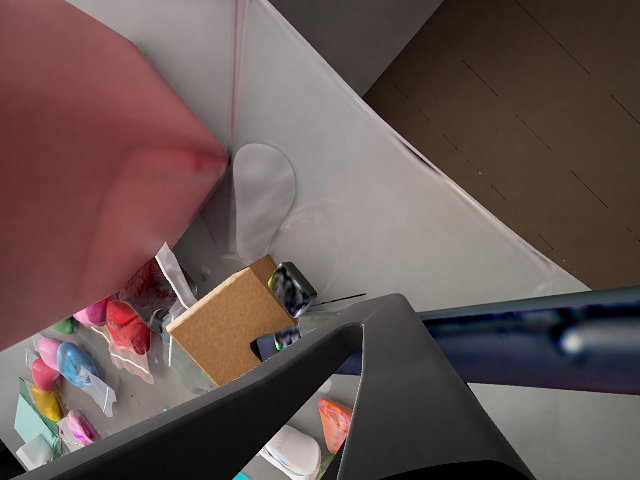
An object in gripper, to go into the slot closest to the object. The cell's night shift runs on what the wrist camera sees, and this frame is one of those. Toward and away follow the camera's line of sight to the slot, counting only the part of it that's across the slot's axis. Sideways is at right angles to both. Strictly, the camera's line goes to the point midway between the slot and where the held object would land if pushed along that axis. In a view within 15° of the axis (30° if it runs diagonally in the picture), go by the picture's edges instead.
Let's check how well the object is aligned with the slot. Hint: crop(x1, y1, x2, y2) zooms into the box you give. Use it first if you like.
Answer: crop(210, 310, 310, 410)
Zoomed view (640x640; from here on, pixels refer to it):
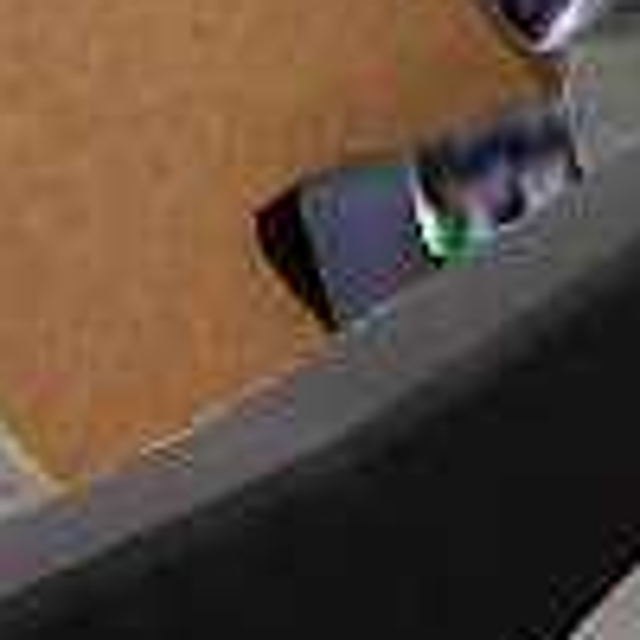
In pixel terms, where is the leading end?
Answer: (352, 265)
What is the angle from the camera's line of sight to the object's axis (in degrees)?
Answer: 30
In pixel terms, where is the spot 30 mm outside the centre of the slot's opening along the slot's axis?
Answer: (547, 354)
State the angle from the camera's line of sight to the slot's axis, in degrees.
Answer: 23
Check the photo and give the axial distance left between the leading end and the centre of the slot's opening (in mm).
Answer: 1.5
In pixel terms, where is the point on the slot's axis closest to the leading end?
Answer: (355, 275)
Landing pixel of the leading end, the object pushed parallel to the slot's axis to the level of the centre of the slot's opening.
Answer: (344, 262)
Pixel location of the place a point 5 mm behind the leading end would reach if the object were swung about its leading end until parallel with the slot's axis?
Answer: (379, 276)
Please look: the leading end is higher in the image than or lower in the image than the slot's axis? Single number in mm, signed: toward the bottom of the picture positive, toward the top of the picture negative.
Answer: -0.5
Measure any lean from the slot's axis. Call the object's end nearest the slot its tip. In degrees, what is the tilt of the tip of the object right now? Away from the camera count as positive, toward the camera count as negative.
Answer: -6°
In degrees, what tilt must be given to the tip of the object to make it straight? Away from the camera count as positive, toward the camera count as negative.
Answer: +6°
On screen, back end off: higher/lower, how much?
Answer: Higher, 10°
